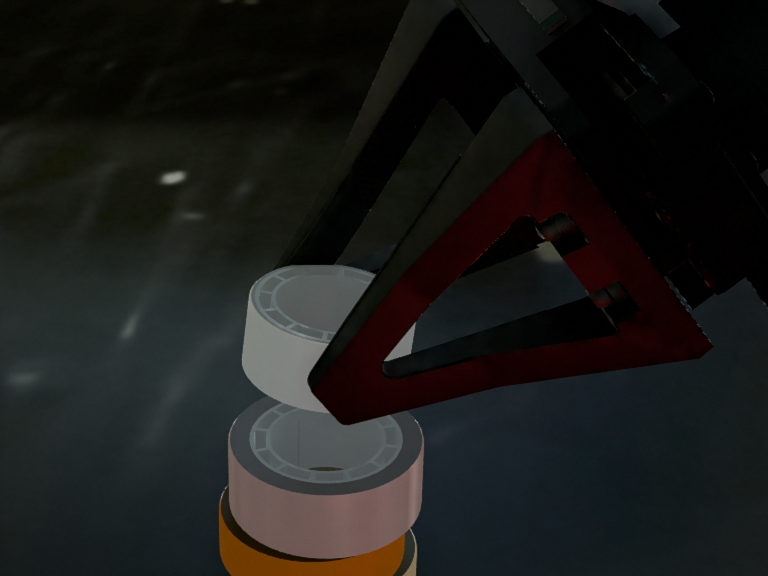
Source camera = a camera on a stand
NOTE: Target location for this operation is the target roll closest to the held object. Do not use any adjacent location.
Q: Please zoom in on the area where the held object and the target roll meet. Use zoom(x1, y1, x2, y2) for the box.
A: zoom(80, 176, 480, 576)
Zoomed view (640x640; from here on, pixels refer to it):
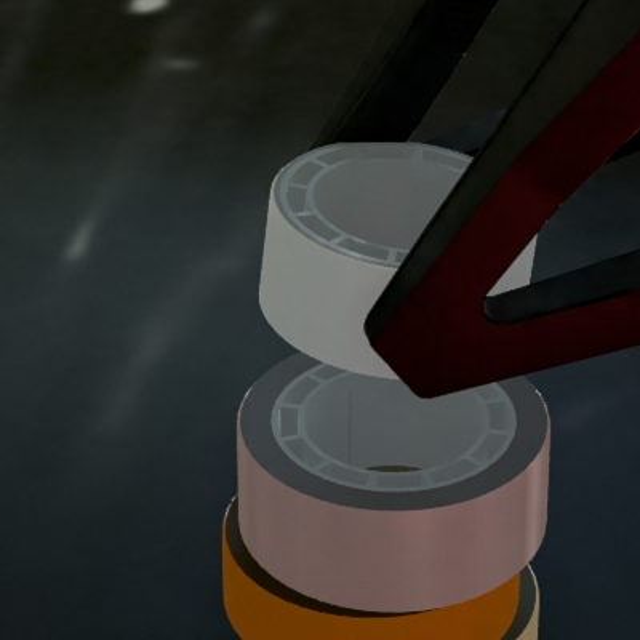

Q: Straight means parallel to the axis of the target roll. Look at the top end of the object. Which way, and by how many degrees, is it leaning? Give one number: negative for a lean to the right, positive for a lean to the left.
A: -6°

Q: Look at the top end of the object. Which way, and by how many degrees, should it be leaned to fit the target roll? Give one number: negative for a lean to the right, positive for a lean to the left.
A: +6°

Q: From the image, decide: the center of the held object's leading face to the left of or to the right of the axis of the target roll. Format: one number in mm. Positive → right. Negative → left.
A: -0.6

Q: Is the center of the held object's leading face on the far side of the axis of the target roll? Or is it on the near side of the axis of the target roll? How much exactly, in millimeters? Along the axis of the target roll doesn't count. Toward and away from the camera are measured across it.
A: 3.1 mm to the far side

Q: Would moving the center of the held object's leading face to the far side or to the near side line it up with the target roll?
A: Near side

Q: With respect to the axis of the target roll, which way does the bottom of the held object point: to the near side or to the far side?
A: Near side

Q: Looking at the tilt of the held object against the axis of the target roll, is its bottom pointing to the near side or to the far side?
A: Near side

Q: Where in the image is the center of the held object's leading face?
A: x=390, y=309

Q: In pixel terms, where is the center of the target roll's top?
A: x=393, y=418

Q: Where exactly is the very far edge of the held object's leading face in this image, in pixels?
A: x=391, y=243

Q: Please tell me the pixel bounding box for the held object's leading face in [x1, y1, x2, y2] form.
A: [258, 242, 522, 381]

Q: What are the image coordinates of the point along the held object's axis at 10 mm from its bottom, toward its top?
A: x=399, y=247

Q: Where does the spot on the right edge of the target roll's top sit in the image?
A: x=551, y=420

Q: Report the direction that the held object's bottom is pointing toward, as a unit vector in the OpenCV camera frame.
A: [-0.13, 0.87, 0.47]

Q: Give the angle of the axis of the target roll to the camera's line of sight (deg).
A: 55

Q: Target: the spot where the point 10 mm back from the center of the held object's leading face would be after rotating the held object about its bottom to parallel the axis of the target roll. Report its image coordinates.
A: x=391, y=248

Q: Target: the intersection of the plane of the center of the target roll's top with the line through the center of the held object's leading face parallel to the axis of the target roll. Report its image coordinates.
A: x=389, y=406
